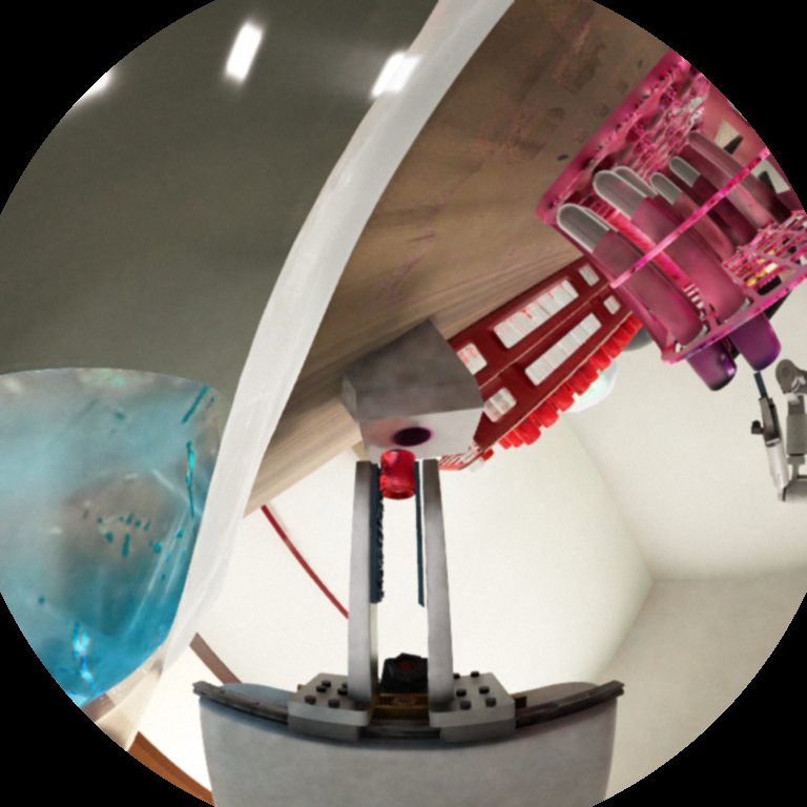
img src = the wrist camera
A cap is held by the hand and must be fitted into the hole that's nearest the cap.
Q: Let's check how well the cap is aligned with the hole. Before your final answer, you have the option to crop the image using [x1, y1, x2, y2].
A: [340, 380, 480, 520]
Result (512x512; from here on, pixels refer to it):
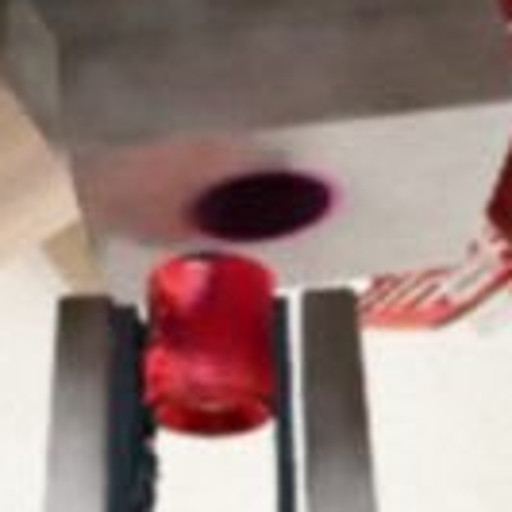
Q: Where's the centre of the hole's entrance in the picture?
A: x=261, y=208
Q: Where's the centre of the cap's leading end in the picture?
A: x=211, y=282
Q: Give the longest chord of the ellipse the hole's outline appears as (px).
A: 144
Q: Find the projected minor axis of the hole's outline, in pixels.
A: 66
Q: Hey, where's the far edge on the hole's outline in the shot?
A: x=264, y=240
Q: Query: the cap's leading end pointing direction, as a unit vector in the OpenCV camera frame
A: [-0.01, -0.78, 0.63]
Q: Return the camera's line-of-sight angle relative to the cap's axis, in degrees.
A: 61.3
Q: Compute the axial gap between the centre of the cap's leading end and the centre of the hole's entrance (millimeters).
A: 7
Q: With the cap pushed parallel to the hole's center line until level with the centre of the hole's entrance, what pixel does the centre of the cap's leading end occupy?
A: x=203, y=224
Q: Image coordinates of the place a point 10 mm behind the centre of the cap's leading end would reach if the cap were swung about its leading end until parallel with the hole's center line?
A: x=222, y=365
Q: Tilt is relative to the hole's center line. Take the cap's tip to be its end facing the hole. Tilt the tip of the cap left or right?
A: Left
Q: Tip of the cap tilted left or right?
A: Right
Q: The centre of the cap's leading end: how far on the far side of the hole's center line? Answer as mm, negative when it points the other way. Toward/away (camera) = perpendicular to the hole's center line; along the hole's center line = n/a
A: 2
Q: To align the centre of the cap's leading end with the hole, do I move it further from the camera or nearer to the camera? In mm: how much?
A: 2 mm nearer
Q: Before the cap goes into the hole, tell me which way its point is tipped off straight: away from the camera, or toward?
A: Away
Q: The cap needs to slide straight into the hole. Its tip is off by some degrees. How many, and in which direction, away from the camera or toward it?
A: 4.9 degrees, away from the camera.
